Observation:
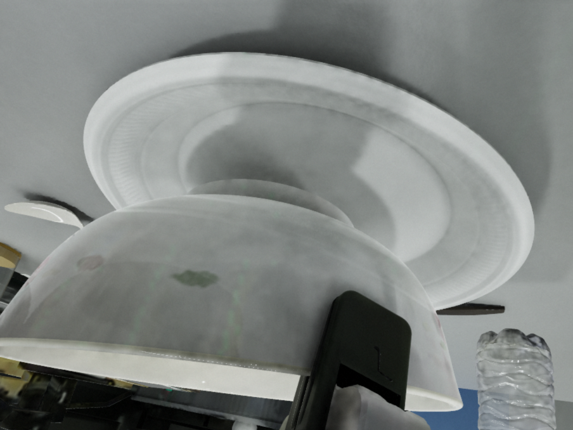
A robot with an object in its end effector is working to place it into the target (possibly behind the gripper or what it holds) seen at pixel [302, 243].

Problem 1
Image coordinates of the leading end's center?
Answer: (269, 228)
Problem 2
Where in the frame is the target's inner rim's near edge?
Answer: (354, 98)
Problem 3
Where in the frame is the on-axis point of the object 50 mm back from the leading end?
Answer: (250, 327)
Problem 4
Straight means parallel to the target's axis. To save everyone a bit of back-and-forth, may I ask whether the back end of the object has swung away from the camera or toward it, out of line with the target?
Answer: Away
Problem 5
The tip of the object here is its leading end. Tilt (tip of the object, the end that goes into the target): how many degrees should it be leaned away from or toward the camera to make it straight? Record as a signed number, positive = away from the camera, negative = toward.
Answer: 2°
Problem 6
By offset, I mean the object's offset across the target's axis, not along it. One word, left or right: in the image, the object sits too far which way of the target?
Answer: left
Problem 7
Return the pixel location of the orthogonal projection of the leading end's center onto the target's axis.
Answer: (300, 251)
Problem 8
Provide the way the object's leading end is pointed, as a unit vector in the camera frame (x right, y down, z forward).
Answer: [0.10, -0.90, 0.42]
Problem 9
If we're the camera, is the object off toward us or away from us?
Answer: toward us
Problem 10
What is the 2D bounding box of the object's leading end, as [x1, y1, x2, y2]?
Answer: [180, 178, 355, 262]
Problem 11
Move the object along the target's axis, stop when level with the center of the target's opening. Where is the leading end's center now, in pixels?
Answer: (272, 219)
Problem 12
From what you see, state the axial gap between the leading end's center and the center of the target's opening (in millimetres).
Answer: 5.5 mm
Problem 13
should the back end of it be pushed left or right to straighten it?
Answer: left
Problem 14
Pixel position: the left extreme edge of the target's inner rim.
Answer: (109, 191)
